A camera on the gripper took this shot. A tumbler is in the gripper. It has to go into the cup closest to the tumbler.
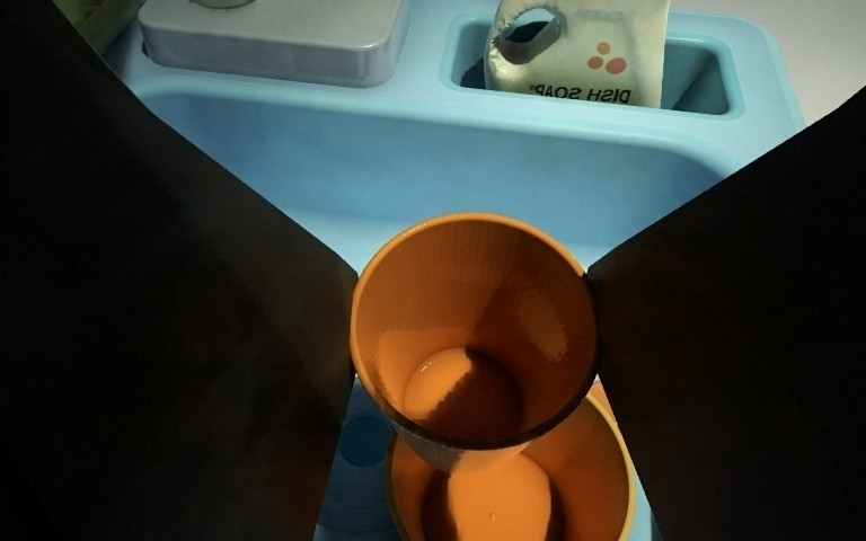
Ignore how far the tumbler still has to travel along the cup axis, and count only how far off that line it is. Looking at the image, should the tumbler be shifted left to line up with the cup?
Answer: No
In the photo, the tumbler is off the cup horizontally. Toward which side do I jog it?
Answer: The right side
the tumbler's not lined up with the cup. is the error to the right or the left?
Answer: to the left
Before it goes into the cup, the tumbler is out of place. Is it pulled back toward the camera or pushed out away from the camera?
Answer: Pushed out
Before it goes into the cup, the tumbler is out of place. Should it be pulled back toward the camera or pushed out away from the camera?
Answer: Pulled back
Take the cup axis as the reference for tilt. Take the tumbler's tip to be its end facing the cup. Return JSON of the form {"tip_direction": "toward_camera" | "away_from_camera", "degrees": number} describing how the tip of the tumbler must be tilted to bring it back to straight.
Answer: {"tip_direction": "toward_camera", "degrees": 8}
